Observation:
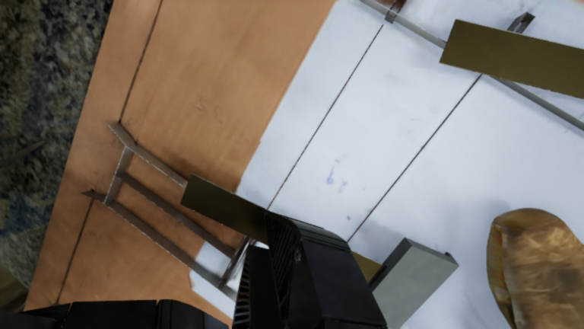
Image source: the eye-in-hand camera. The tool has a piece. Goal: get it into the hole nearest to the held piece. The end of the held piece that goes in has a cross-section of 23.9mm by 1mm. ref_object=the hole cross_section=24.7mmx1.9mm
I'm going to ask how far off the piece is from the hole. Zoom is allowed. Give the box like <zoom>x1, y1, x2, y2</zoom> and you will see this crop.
<zoom>330, 220, 430, 320</zoom>
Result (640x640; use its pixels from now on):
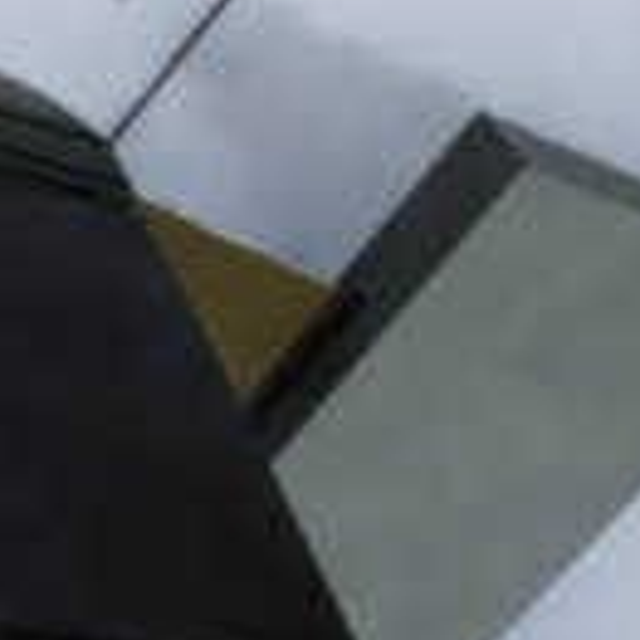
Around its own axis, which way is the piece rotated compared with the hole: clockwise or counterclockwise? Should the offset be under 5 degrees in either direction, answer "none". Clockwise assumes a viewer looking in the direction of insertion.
none
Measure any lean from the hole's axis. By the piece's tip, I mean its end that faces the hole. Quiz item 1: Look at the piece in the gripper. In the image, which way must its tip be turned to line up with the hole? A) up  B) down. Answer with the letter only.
A
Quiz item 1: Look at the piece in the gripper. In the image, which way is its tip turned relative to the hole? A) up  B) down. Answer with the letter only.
B
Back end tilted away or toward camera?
away
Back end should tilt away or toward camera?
toward
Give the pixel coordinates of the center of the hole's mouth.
(291, 377)
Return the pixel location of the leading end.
(271, 366)
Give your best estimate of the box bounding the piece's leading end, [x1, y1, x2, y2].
[209, 284, 337, 444]
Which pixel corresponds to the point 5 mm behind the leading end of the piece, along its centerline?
(229, 346)
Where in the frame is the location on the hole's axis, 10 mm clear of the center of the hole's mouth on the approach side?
(215, 351)
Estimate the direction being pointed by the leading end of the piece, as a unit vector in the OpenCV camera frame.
[0.89, 0.44, 0.06]
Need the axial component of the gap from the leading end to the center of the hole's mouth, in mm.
2.6 mm
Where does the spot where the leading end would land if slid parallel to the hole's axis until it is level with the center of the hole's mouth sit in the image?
(291, 372)
